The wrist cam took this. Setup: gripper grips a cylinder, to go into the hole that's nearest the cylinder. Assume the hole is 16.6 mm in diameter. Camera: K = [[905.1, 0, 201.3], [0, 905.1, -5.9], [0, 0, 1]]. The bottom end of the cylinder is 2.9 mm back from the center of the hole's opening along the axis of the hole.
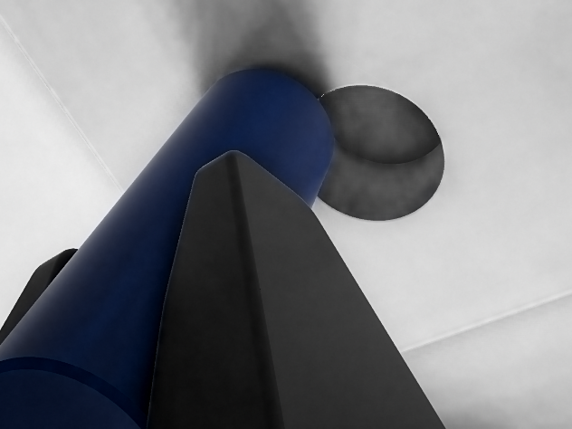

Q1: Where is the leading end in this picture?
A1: [264, 133]
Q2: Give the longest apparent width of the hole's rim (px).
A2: 151 px
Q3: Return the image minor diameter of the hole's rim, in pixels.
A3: 128 px
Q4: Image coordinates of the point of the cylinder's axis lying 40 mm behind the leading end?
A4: [121, 370]
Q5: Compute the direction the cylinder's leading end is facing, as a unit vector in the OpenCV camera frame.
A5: [0.33, -0.30, 0.90]
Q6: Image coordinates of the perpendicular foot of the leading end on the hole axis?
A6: [362, 167]
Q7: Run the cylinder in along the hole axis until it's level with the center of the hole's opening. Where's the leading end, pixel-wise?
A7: [270, 122]
